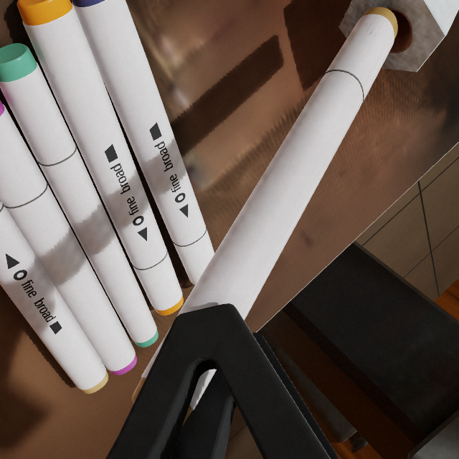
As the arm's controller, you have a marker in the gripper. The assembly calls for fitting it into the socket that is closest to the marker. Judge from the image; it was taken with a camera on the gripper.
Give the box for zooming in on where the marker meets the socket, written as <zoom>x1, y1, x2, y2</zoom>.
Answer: <zoom>279, 0, 459, 180</zoom>
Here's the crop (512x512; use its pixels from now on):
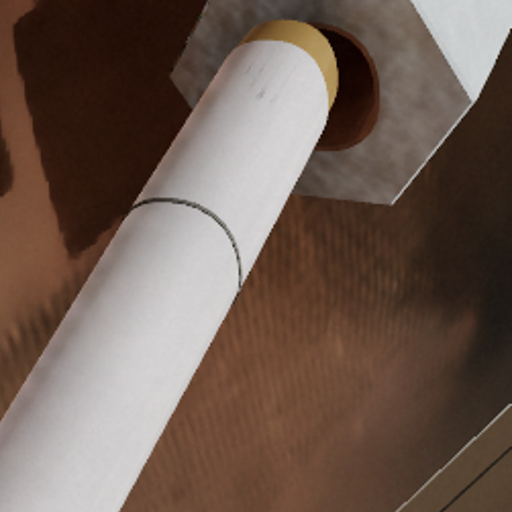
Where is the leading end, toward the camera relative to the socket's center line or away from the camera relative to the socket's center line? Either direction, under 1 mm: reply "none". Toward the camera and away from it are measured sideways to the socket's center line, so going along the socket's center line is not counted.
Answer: Toward
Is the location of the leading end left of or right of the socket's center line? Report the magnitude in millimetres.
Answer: Left, 4 mm
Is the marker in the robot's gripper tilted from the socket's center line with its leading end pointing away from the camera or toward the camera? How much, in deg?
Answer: Away, 1 degree
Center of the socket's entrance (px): (314, 88)
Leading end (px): (290, 68)
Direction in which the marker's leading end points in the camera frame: [0.47, -0.76, 0.45]
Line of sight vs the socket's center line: 40 degrees
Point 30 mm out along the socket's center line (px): (228, 243)
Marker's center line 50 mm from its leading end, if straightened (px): (132, 345)
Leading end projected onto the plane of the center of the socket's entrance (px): (304, 44)
